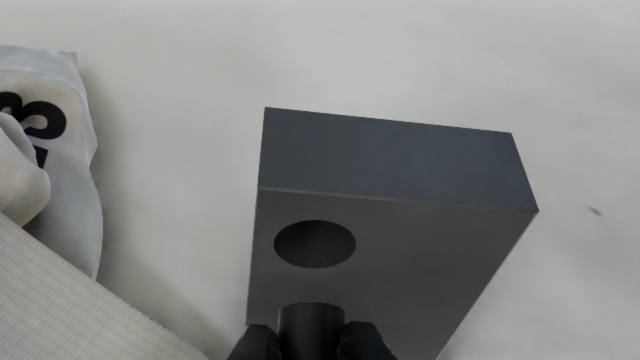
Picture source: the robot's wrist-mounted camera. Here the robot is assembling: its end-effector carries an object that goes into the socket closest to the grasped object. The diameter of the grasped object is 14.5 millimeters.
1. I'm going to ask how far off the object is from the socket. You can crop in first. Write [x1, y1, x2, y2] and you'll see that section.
[190, 120, 430, 360]
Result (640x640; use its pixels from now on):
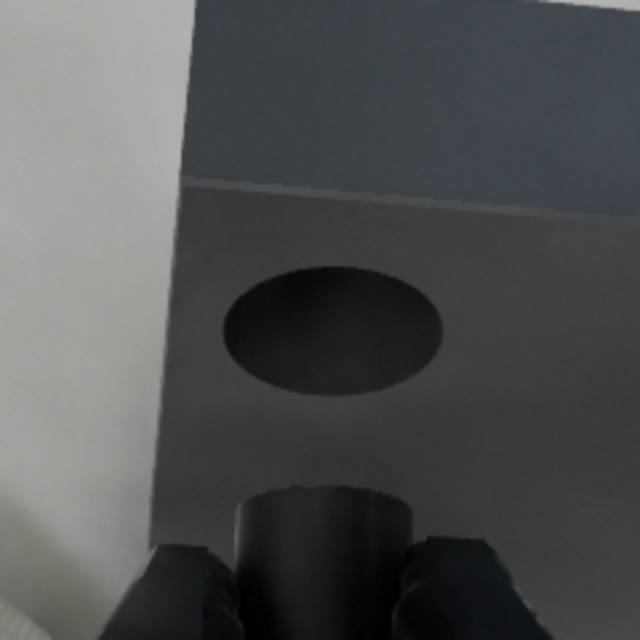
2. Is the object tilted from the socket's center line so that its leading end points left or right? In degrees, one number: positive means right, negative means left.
1.0
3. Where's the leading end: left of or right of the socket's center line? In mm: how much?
left, 0.6 mm
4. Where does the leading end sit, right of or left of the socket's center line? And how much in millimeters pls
left, 0.6 mm
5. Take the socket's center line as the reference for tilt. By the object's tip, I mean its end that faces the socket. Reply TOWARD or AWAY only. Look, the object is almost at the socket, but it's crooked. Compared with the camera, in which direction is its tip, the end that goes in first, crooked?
TOWARD
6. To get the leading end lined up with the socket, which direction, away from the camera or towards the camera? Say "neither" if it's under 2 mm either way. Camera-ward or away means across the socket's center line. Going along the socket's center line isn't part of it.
towards
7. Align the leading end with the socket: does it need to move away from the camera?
no
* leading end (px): x=325, y=509
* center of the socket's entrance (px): x=333, y=335
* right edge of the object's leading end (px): x=414, y=510
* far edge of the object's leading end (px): x=326, y=531
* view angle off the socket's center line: 54.3°
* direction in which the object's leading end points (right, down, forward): [0.01, -0.88, 0.48]
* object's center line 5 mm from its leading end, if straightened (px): x=325, y=565
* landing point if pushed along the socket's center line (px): x=326, y=352
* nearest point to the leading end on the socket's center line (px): x=333, y=492
